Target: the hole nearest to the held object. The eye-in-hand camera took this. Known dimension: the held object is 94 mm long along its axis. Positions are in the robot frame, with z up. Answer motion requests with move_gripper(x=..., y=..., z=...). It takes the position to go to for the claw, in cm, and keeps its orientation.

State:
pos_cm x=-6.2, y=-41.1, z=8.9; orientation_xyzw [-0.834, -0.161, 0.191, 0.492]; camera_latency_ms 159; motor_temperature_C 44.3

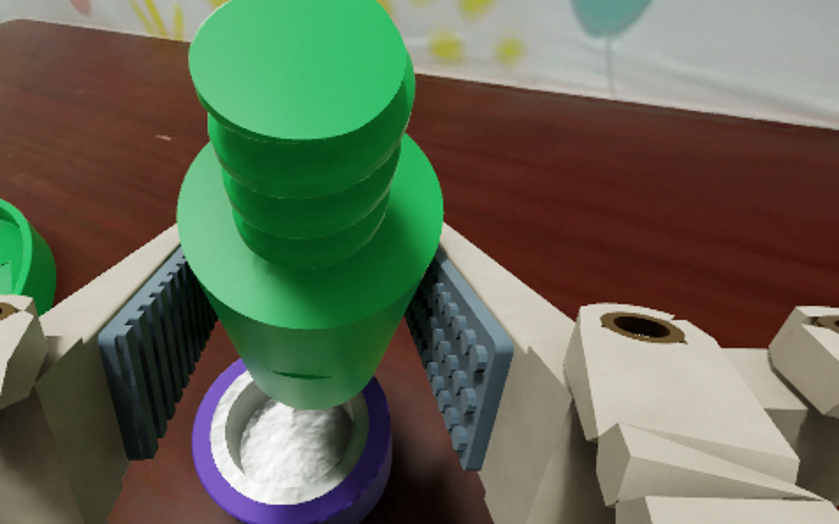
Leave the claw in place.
move_gripper(x=-6.2, y=-41.1, z=8.9)
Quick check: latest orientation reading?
[-0.834, -0.161, 0.191, 0.492]
